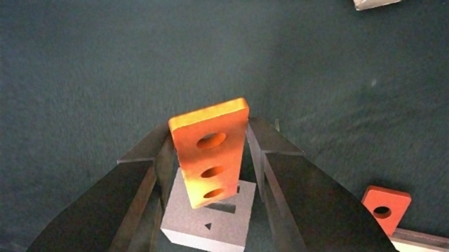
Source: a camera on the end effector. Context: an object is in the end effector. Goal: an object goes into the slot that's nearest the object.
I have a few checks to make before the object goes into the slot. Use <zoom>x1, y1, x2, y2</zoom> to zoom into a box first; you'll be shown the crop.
<zoom>150, 130, 270, 250</zoom>
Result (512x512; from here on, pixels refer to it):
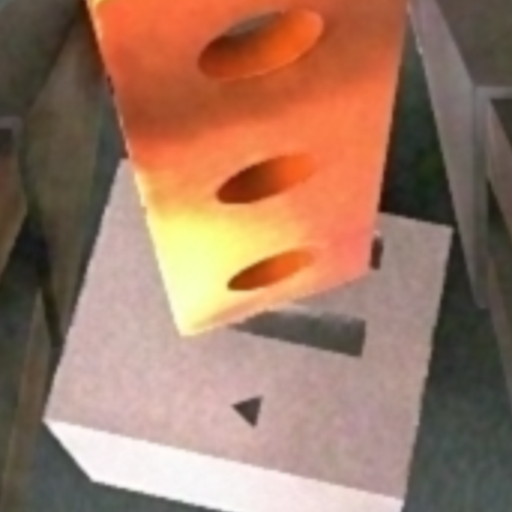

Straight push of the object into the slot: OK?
No. Turn the object 32.2° clockwise, as seen from its rear end. Then guide it straight in.

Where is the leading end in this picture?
(270, 291)

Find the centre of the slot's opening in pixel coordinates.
(270, 318)

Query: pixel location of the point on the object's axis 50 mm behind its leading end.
(265, 172)

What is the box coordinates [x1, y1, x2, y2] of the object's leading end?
[172, 244, 366, 339]

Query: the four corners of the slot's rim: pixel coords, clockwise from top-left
(183, 280), (368, 320), (361, 358), (173, 317)

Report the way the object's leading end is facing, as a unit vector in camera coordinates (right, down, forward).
[-0.02, 0.48, 0.88]

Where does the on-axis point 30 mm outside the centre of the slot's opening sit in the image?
(265, 262)

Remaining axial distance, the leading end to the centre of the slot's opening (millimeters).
16.7 mm

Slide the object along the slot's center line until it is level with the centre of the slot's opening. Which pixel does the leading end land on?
(273, 320)

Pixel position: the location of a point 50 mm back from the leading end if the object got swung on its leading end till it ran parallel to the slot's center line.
(258, 173)
